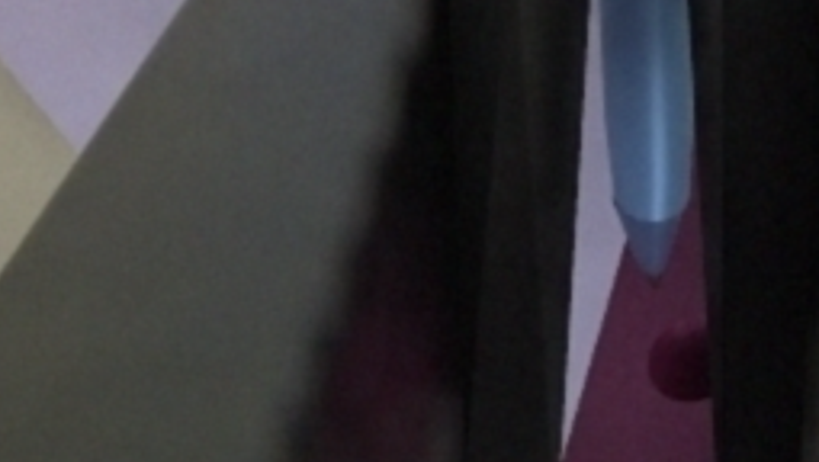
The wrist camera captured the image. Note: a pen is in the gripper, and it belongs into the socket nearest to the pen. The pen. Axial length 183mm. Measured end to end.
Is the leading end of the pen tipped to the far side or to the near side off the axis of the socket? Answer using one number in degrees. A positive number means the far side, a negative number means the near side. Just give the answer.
-1
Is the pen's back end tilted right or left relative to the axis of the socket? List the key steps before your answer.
Leading end at [654, 286]
20 mm back along its center line: [643, 78]
If it were straight, that would be at [573, 105]
The difference has a component of 75.1 px right
At about 13.54 px/mm, that's 75.1 / 13.54 = 5.5 mm
Its back end leans asin(5.5 / 20) = 16° that way, so its leading end points left
So: Right
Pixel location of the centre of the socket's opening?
[699, 355]
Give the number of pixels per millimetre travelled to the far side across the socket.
9.7
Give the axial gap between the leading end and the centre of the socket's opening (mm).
8.5 mm
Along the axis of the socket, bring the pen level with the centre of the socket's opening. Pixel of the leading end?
[684, 354]
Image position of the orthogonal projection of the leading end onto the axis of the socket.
[669, 287]
